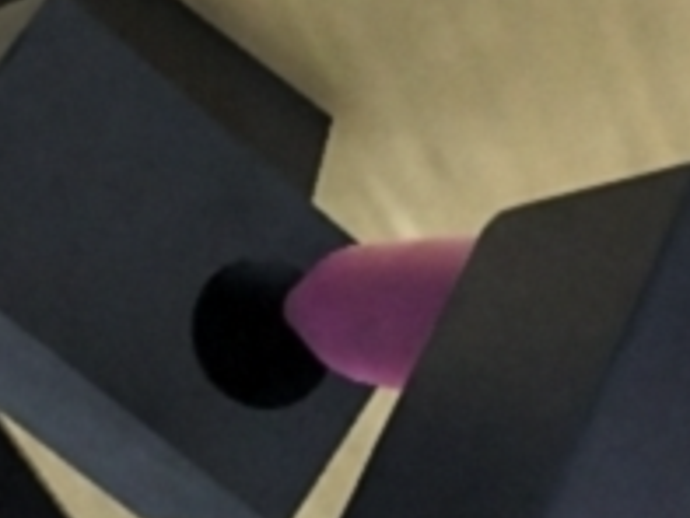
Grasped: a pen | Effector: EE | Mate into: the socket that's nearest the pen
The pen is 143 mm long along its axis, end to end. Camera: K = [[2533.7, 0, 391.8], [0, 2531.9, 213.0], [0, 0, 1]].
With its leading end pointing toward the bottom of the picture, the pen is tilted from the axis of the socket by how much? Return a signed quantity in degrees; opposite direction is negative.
-3

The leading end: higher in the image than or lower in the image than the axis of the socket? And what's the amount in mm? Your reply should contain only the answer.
higher, 1.6 mm

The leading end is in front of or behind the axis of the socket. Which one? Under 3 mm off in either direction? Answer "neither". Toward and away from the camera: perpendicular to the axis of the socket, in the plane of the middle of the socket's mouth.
neither

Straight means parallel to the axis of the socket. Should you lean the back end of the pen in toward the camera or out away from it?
away

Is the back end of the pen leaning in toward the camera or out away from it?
toward

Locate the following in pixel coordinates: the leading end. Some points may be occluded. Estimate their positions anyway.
[301, 308]

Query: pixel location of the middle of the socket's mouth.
[264, 333]

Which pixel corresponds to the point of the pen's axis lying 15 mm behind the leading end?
[376, 314]

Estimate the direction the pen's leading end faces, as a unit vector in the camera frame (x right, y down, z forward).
[-0.37, 0.01, 0.93]

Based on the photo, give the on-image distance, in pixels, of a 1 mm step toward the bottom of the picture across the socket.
13.1

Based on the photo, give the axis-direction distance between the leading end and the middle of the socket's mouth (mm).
10.2 mm

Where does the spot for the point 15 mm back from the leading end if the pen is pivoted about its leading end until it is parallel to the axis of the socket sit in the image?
[399, 301]

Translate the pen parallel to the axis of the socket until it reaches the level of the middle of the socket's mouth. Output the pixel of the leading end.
[242, 313]
